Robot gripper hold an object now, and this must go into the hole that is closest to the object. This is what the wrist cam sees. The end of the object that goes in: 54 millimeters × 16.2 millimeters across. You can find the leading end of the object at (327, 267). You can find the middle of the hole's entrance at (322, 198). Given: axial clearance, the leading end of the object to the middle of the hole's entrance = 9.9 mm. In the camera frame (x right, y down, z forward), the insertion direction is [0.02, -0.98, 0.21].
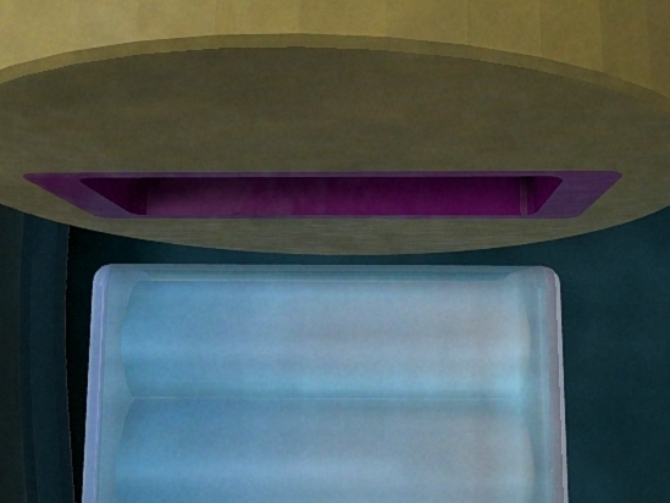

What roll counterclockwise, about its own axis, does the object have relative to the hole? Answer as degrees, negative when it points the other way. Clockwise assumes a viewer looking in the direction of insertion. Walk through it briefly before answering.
Across its leading end, its midline runs from (110, 266) to (543, 268)
Matched to the hole, that would run from (116, 268) to (547, 267)
So it's rolled about 5° clockwise
So: -5
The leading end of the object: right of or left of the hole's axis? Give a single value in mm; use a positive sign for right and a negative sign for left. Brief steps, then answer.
Leading end at (327, 267), hole at (322, 198)
Gap along the axis ≈ 9.9 mm
Pushed straight in, it lands at (329, 190)
Its miss has a component of 6.8 px right
Scale that way ≈ 7.69 px/mm
Offset = 6.8 / 7.69 = 0.9 mm
So: +0.9
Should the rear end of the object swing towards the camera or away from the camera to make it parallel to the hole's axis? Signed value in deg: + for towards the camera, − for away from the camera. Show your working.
Leading end at (327, 267)
20 mm back along its center line: (326, 433)
If it were straight, that would be at (323, 434)
The difference has a component of 0.7 px away from the camera
At about 0.6 px/mm, that's 0.7 / 0.6 = 1.2 mm
Its rear end leans asin(1.2 / 20) = 3° that way, so its leading end points towards the camera
So: +3
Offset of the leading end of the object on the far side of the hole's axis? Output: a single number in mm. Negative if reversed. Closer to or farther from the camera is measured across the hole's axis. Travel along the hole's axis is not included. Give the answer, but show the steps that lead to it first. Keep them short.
Leading end at (327, 267), hole at (322, 198)
Gap along the axis ≈ 9.9 mm
Pushed straight in, it lands at (329, 190)
Its miss has a component of 7.9 px towards the camera
Scale that way ≈ 1.85 px/mm
Offset = 7.9 / 1.85 = 4.3 mm
So: -4.3
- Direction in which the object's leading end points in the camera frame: [0.00, -0.99, 0.15]
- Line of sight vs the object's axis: 85°
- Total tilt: 4°
